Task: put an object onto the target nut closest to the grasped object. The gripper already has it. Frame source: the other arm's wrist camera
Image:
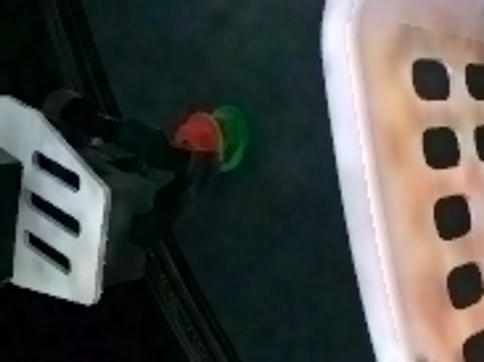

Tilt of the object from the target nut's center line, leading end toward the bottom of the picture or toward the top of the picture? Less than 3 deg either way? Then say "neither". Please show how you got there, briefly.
Leading end at [204, 145]
10 mm back along its center line: [190, 150]
If it were straight, that would be at [191, 146]
The difference has a component of 4.1 px toward the bottom of the picture
At about 2.05 px/mm, that's 4.1 / 2.05 = 2.0 mm
Its back end leans asin(2.0 / 10) = 12° that way, so its leading end points toward the top of the picture
Answer: Up

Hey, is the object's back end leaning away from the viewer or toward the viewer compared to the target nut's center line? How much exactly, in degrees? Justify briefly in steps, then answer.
Leading end at [204, 145]
10 mm back along its center line: [190, 150]
If it were straight, that would be at [191, 146]
The difference has a component of 1.0 px away from the viewer
At about 1.26 px/mm, that's 1.0 / 1.26 = 0.8 mm
Its back end leans asin(0.8 / 10) = 5° that way, so its leading end points toward the viewer
Answer: Away, 5 deg
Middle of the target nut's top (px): [210, 139]
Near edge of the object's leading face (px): [224, 145]
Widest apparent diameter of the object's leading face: 67 px
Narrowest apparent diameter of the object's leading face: 39 px
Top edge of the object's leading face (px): [200, 112]
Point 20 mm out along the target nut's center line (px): [184, 141]
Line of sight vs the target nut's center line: 45 deg
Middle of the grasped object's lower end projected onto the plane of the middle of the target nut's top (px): [212, 145]
